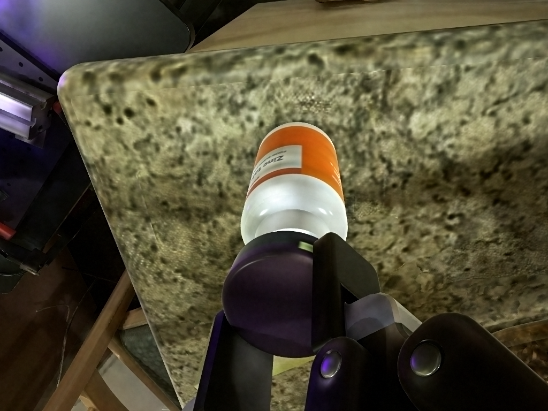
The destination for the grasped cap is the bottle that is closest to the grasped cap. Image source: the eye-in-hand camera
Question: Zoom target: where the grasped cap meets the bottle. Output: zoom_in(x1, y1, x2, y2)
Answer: zoom_in(180, 70, 440, 330)
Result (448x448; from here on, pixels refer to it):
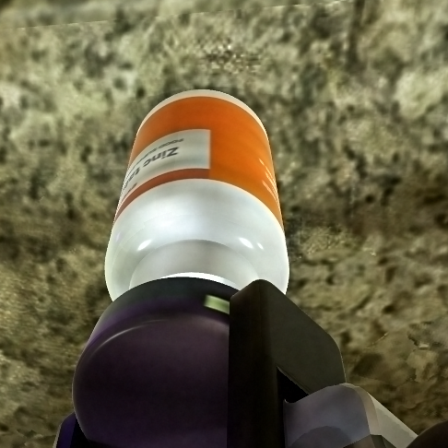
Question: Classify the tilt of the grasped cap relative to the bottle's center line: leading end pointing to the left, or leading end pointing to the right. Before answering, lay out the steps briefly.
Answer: Leading end at (191, 366)
10 mm back along its center line: (183, 400)
If it were straight, that would be at (189, 406)
The difference has a component of 6.5 px to the left
At about 5.67 px/mm, that's 6.5 / 5.67 = 1.1 mm
Its back end leans asin(1.1 / 10) = 6° that way, so its leading end points to the right
Final answer: right
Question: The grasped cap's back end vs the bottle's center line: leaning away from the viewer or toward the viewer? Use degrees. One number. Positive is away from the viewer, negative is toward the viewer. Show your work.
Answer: If it were straight, the grasped cap would be seen about 44° from end-on
It's seen about 37° from end-on
Its back end leans 44 - 37 = 7° toward the viewer, so its leading end points away from the viewer
Final answer: -7
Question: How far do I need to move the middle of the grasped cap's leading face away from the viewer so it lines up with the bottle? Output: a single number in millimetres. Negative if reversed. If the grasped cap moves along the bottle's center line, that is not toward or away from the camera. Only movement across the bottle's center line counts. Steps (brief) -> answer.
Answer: Leading end at (191, 366), bottle at (193, 329)
Gap along the axis ≈ 29.7 mm
Pushed straight on, it lands at (195, 275)
Its miss has a component of 54.5 px toward the viewer
Scale that way ≈ 3.35 px/mm
Offset = 54.5 / 3.35 = 16.3 mm
Final answer: 16.3
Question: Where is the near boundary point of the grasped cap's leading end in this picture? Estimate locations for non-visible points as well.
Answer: (196, 275)
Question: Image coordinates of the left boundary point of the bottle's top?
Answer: (122, 325)
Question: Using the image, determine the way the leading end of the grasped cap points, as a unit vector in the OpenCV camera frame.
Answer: [0.18, -0.42, 0.89]
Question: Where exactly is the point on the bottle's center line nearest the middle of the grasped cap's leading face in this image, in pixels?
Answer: (189, 425)
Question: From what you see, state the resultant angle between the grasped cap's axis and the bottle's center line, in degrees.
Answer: 10 deg
